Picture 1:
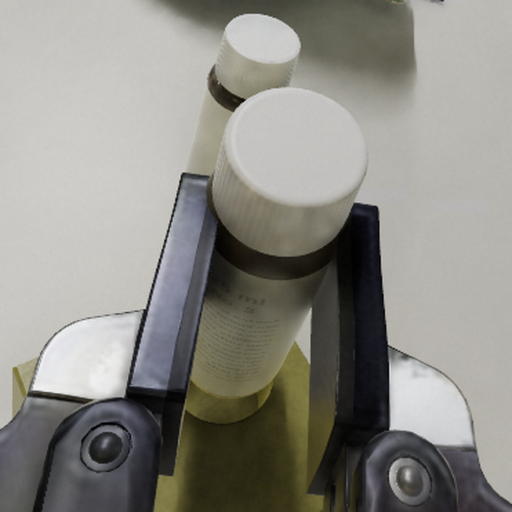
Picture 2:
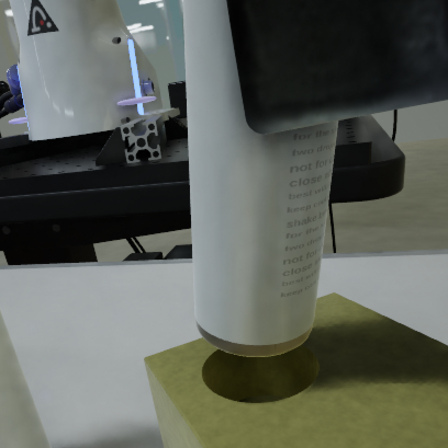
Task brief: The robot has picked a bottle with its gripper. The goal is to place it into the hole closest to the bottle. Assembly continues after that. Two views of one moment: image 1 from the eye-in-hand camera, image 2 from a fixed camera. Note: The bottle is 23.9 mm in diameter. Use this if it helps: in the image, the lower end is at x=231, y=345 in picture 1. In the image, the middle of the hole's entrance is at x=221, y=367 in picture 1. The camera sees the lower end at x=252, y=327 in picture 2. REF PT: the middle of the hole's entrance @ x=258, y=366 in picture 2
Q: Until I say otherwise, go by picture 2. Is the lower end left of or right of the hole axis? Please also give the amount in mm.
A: Left, 0.4 mm

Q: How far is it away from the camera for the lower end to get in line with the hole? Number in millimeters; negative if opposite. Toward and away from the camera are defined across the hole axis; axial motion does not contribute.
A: -0.4

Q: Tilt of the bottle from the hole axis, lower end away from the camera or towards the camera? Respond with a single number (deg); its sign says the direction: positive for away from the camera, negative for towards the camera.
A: +4

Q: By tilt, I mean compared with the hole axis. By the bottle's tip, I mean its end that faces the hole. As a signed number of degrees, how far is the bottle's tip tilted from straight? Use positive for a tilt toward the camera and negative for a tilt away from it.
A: -4°

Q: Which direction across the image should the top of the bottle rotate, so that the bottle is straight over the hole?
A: Left

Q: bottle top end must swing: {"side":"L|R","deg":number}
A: {"side":"L","deg":7}
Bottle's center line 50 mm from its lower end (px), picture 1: x=266, y=236
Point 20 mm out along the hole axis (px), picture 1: x=239, y=323
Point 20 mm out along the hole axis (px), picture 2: x=250, y=281
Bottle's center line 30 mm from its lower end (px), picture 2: x=258, y=181
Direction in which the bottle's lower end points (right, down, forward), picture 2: [0.04, 0.87, 0.50]
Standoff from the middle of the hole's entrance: 9.6 mm
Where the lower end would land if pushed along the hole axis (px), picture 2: x=256, y=365
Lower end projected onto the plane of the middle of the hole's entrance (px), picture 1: x=222, y=365
